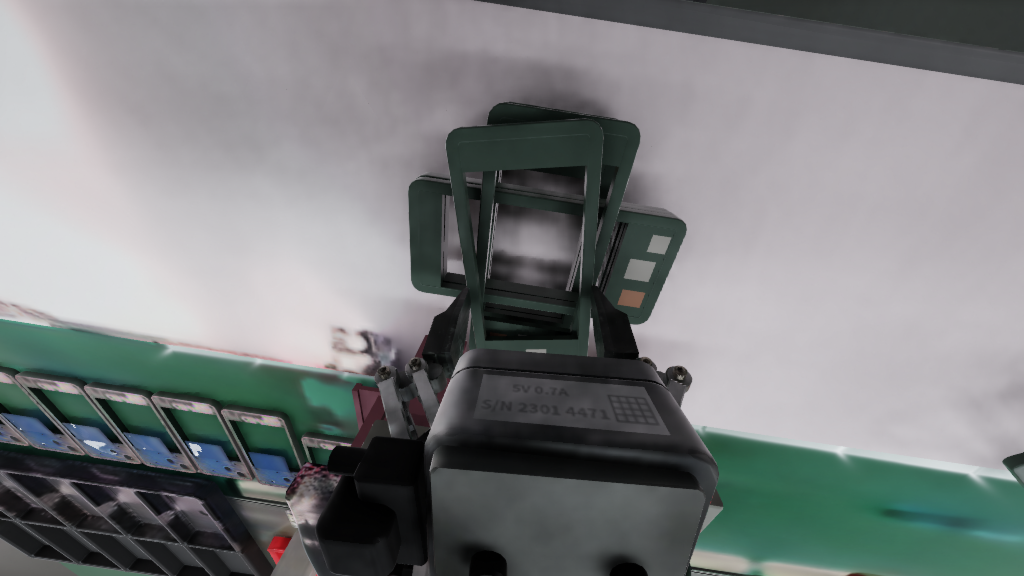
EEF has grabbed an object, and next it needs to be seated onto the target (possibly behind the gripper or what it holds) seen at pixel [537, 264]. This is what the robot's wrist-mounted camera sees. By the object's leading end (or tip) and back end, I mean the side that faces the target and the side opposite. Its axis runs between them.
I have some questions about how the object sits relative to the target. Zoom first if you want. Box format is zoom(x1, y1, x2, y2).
zoom(380, 0, 850, 470)
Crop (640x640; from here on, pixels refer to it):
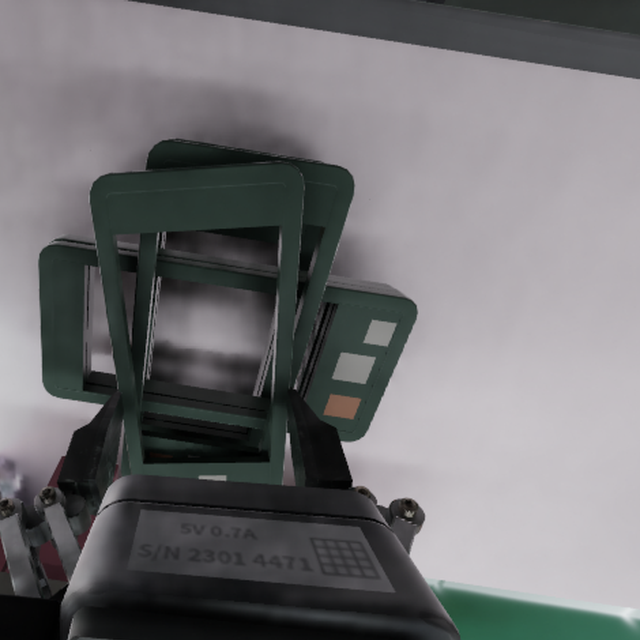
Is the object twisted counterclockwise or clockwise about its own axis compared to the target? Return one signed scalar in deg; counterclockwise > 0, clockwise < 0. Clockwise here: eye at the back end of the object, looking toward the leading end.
11
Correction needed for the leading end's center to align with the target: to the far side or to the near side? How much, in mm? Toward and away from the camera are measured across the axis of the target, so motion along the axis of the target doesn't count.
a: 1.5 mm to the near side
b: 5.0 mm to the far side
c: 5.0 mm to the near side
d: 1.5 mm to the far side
c
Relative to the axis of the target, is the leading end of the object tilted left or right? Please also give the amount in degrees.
left, 1°
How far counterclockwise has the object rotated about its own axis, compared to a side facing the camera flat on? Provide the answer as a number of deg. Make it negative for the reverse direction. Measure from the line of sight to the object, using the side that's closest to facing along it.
3
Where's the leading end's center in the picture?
(202, 371)
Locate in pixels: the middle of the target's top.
(214, 360)
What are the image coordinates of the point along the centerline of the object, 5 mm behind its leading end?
(202, 376)
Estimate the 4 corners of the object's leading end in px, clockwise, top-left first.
(89, 173), (303, 159), (279, 504), (138, 505)
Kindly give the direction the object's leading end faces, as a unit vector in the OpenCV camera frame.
[0.06, -0.50, 0.86]
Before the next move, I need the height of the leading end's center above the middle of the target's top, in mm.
1.1 mm
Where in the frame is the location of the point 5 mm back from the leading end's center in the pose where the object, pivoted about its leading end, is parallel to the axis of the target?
(202, 376)
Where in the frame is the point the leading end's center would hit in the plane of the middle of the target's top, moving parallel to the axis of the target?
(202, 370)
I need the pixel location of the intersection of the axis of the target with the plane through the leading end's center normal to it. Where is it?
(214, 361)
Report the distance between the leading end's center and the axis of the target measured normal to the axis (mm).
7.4 mm
